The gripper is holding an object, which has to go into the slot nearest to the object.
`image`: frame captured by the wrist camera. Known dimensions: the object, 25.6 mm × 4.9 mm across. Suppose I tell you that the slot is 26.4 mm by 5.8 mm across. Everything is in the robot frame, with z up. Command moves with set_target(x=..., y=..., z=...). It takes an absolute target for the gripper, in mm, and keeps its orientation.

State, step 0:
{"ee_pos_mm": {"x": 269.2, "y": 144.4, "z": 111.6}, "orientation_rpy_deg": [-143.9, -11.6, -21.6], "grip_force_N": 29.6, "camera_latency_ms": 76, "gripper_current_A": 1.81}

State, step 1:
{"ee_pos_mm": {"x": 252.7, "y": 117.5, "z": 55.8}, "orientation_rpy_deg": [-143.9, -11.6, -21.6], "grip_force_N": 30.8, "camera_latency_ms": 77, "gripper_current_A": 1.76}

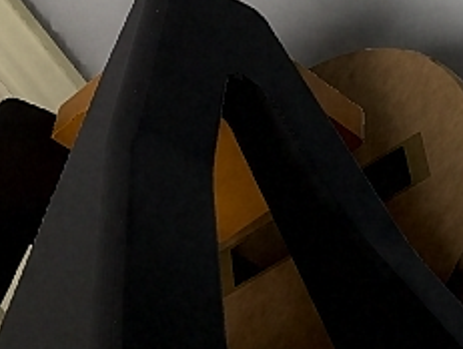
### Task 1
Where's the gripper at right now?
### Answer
{"x": 252.7, "y": 117.5, "z": 55.8}
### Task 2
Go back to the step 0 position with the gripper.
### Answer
set_target(x=269.2, y=144.4, z=111.6)
